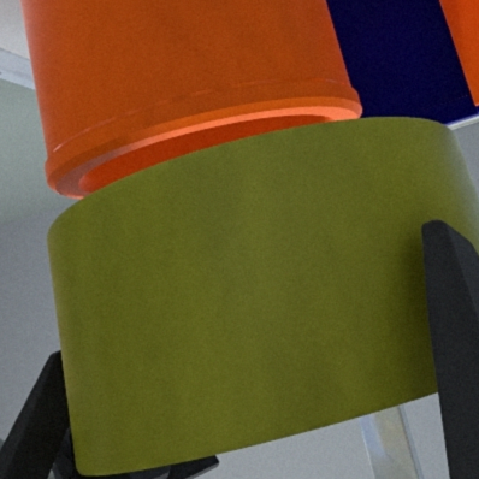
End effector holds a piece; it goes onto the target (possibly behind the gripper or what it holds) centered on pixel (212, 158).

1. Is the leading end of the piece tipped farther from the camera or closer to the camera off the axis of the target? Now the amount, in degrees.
6 deg farther

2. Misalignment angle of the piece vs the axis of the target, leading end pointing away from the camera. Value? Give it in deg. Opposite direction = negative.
+6
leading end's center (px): (258, 198)
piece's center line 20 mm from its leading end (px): (279, 283)
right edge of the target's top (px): (361, 121)
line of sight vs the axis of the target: 79 deg
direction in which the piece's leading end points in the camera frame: [-0.24, -0.91, 0.33]
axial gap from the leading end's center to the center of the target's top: 0.012 m
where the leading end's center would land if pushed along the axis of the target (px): (245, 149)
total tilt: 6 deg
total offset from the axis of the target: 0.008 m
